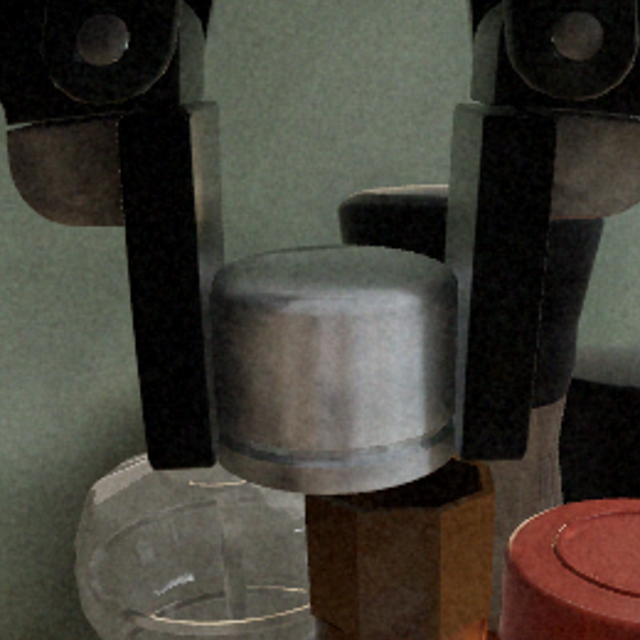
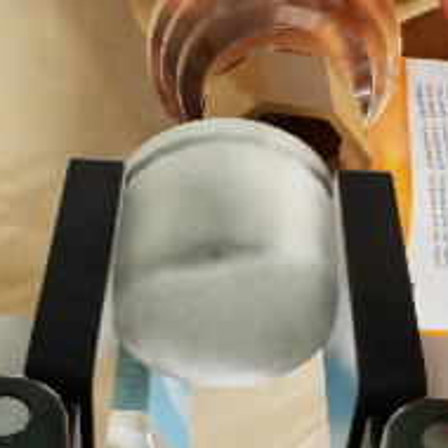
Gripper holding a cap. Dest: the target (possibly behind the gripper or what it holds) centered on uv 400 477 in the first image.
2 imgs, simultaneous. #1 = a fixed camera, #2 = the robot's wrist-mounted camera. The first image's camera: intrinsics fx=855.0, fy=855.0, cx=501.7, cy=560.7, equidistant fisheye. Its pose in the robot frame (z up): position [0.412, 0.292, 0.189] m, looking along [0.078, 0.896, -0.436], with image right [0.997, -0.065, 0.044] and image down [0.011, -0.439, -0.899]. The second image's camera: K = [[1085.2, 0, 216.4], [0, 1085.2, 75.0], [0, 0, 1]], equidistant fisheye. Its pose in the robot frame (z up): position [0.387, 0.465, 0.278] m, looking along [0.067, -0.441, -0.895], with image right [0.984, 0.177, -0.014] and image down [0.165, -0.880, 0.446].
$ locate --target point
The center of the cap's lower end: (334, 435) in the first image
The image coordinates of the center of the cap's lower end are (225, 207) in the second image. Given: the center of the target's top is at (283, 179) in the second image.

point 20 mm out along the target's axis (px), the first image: (401, 315)
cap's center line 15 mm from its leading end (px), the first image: (334, 313)
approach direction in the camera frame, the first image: [-0.04, 0.90, 0.44]
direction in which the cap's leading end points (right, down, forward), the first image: [-0.08, 0.84, 0.54]
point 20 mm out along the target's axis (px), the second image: (290, 267)
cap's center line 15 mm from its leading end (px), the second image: (224, 288)
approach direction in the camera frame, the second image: [0.01, -0.45, 0.90]
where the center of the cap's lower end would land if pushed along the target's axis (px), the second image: (225, 183)
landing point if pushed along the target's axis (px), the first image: (336, 483)

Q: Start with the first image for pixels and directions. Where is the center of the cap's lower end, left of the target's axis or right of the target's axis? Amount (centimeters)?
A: left, 0.8 cm

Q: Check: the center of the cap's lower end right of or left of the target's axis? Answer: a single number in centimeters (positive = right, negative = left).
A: -0.8

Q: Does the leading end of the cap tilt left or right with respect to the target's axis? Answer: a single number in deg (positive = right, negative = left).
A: -1

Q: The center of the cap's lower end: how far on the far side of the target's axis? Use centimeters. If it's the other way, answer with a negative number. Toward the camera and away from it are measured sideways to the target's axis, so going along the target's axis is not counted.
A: -0.2

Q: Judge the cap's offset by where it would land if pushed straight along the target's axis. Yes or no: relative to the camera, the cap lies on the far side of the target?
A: No

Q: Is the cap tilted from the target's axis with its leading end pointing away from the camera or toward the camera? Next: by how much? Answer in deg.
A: away, 7°

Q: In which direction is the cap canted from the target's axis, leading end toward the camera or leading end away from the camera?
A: away
